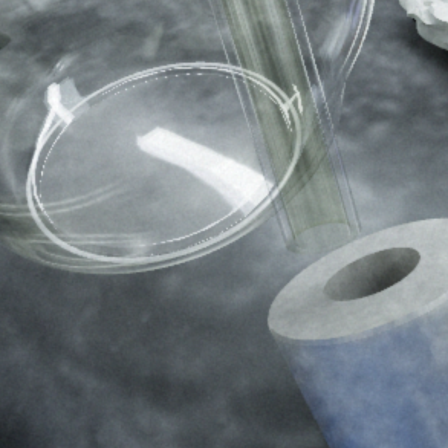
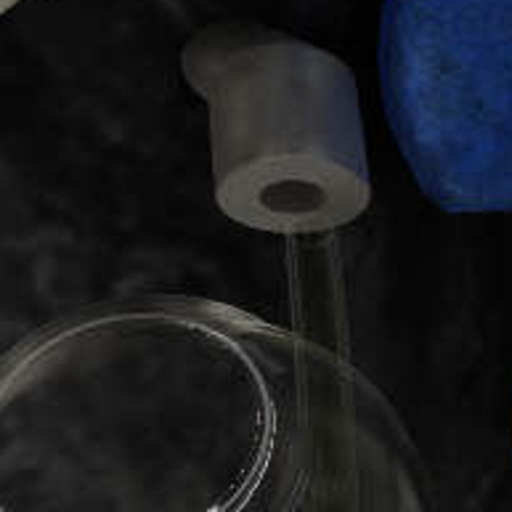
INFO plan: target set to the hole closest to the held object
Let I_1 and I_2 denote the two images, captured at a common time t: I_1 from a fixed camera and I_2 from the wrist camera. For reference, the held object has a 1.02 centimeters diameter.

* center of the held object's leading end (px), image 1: [323, 237]
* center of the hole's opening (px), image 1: [370, 272]
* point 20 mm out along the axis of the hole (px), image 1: [303, 138]
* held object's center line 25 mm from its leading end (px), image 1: [269, 55]
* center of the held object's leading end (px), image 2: [310, 230]
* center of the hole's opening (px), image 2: [293, 197]
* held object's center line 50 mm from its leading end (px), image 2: [326, 429]
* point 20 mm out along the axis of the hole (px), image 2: [300, 278]
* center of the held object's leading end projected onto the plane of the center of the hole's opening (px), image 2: [307, 202]
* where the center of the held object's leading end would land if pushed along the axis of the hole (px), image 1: [347, 285]
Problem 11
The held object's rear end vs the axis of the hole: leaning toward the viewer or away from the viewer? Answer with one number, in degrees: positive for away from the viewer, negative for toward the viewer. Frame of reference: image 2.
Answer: -12
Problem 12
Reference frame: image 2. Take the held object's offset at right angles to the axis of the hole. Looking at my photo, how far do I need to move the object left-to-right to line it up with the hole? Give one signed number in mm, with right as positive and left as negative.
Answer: -2.8 mm
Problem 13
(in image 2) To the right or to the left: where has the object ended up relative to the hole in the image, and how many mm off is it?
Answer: To the right, 2.8 mm
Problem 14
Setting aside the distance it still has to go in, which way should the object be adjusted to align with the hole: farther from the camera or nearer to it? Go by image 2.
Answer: Nearer
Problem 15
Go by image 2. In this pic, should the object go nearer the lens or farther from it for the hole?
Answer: Nearer
